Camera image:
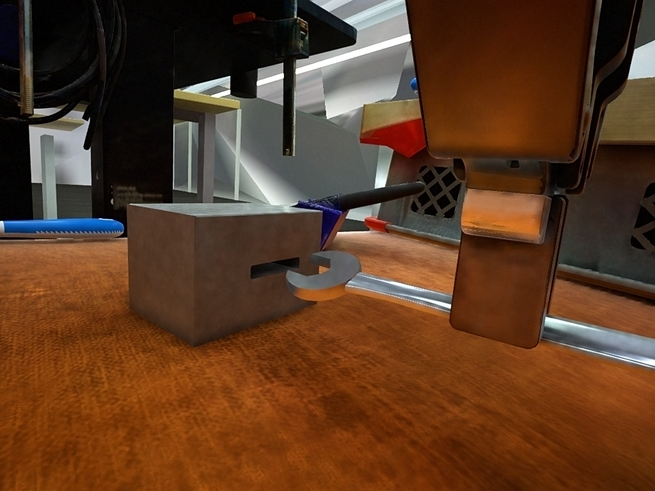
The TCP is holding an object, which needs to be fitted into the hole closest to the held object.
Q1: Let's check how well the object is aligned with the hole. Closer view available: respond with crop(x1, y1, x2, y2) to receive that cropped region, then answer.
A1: crop(170, 90, 450, 370)
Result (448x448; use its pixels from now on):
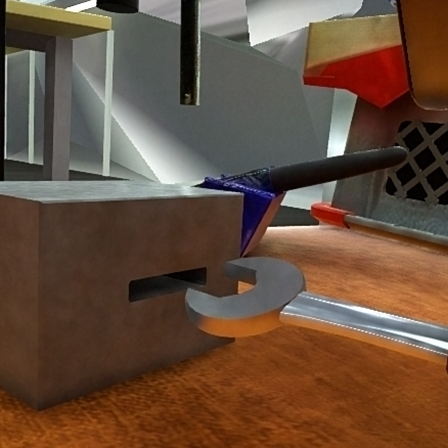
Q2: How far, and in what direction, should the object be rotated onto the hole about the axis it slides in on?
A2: 21 degrees clockwise
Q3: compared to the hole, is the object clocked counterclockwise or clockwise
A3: counterclockwise
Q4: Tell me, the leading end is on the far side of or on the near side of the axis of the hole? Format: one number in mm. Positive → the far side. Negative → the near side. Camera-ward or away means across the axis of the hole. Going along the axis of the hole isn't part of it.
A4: -3.3
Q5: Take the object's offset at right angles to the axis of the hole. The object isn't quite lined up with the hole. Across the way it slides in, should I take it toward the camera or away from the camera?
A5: away
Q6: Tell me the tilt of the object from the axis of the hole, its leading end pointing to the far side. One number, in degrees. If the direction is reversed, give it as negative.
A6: 1
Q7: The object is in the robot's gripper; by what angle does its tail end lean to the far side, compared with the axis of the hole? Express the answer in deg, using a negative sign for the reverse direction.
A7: -1
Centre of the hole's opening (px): (170, 283)
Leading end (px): (204, 283)
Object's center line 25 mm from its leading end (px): (287, 304)
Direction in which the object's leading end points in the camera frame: [-0.79, -0.16, 0.59]
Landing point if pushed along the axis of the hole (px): (164, 273)
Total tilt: 1°
